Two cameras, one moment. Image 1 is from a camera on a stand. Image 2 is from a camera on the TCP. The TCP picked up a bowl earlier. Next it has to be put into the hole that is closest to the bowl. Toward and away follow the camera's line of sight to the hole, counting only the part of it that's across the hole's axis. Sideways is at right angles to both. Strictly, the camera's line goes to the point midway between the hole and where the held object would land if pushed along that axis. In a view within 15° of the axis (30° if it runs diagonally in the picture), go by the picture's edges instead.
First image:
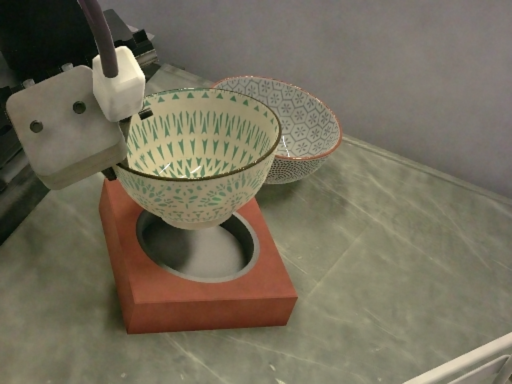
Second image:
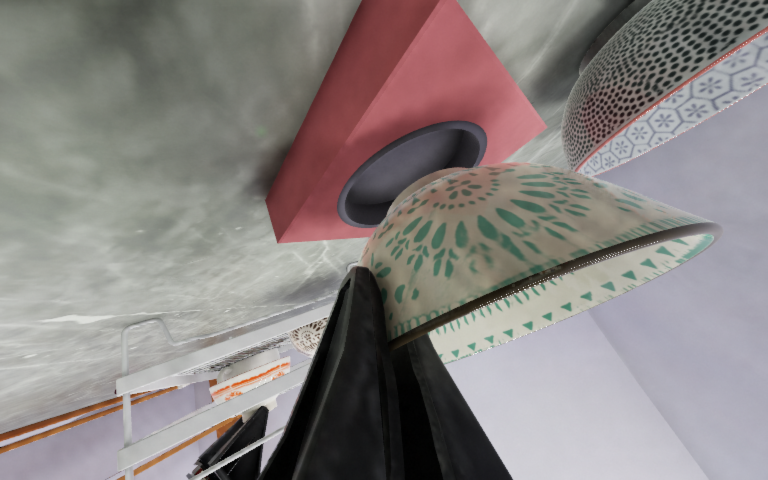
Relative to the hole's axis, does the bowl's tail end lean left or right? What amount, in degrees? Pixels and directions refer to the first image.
16.2° left
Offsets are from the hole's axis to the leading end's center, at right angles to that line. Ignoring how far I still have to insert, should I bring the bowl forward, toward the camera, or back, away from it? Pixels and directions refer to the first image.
I should bring it forward.
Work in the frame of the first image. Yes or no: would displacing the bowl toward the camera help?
Yes
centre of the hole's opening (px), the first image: (198, 236)
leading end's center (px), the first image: (196, 207)
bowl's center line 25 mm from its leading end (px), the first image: (194, 177)
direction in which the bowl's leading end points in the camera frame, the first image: [0.01, 0.82, 0.57]
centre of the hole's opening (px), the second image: (412, 187)
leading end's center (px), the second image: (434, 210)
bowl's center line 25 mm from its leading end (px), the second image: (456, 250)
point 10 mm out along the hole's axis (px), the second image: (419, 202)
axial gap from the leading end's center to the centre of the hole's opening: 21 mm
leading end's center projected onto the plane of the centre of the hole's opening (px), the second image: (417, 178)
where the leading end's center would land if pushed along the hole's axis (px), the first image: (190, 229)
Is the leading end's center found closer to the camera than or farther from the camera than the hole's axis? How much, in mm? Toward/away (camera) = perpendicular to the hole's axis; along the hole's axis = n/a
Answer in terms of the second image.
7 mm closer
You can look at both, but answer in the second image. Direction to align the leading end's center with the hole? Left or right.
left
